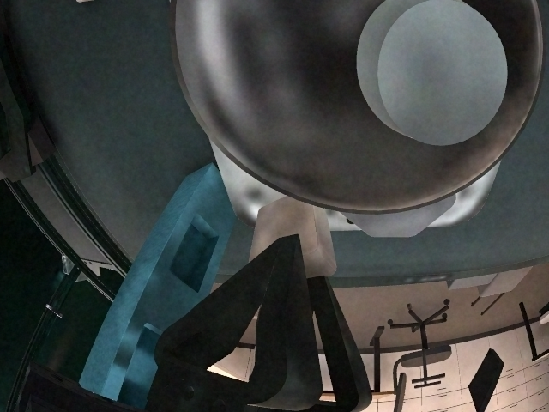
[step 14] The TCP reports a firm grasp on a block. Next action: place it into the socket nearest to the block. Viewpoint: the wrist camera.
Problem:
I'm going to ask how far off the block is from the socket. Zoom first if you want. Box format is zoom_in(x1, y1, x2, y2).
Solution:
zoom_in(120, 150, 350, 380)
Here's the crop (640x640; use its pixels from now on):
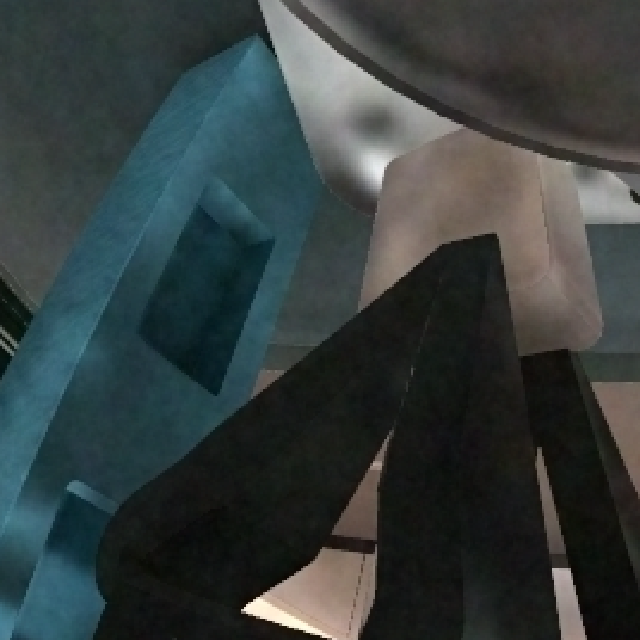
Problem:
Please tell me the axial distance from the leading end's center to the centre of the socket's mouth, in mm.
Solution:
39.5 mm
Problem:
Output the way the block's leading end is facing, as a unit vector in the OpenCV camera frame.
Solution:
[-0.83, 0.34, 0.43]
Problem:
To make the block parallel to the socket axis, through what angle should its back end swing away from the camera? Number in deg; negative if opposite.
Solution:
0.1
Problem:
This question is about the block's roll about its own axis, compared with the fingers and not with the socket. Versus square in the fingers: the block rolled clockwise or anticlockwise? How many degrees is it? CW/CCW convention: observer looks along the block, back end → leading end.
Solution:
Anticlockwise, 1.4°
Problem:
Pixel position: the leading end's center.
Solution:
[400, 266]
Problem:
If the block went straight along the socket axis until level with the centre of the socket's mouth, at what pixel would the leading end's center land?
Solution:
[257, 300]
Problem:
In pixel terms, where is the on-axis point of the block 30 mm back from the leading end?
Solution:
[537, 220]
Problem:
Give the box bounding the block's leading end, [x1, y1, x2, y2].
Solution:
[350, 161, 438, 378]
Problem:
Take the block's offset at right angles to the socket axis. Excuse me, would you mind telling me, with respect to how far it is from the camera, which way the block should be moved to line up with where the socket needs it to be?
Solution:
Nearer the camera
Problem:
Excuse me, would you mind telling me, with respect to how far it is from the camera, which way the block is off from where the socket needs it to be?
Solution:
Too far from the camera
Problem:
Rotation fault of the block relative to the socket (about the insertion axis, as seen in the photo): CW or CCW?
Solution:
CCW
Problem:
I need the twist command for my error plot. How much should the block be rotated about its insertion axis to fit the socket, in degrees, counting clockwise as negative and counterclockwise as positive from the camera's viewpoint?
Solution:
-2.4°
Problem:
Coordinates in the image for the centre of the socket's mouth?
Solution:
[213, 280]
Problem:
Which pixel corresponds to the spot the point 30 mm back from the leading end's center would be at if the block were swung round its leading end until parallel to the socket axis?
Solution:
[540, 229]
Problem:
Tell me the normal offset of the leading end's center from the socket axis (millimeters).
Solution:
14.0 mm
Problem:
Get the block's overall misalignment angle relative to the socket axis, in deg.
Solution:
3.6°
